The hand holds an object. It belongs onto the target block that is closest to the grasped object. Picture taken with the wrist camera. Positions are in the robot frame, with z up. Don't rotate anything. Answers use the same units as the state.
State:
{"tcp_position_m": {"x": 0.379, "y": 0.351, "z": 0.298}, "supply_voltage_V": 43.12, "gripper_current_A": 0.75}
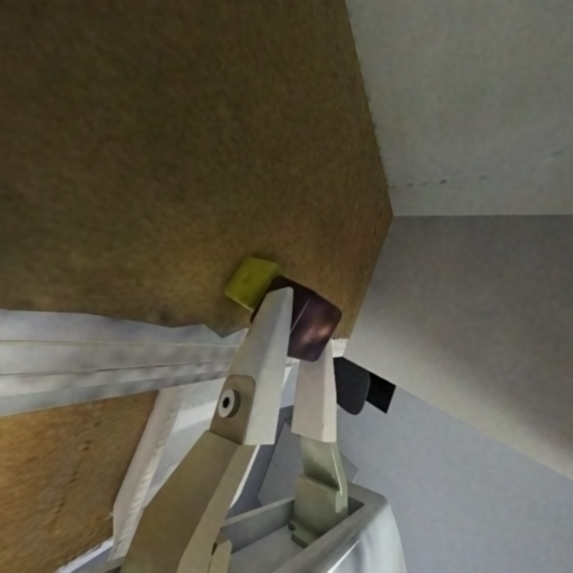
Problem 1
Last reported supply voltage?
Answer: 43.12 V
